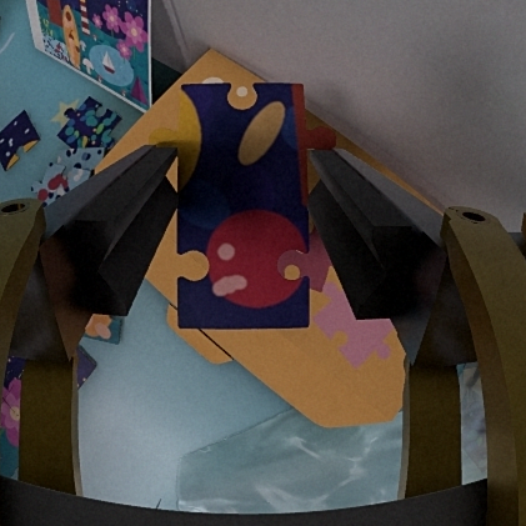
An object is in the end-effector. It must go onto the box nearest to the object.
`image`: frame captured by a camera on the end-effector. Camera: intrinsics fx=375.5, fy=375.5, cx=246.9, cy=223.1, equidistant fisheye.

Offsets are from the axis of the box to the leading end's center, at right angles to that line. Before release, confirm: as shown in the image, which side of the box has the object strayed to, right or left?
Left

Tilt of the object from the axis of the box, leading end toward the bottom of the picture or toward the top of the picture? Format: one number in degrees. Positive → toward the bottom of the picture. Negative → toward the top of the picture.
-8.3

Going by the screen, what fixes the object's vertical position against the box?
Bring it higher

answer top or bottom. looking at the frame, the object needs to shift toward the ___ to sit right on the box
top

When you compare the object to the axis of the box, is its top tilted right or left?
right

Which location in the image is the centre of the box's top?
(297, 215)

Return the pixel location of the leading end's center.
(242, 201)

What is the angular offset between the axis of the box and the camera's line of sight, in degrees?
14.2

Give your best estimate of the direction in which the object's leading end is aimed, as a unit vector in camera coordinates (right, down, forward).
[-0.01, 0.07, 1.00]

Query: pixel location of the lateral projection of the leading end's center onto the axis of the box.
(310, 166)

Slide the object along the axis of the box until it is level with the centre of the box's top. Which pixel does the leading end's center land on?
(253, 238)

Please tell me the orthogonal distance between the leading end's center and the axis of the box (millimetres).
27

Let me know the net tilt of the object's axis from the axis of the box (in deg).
9.3
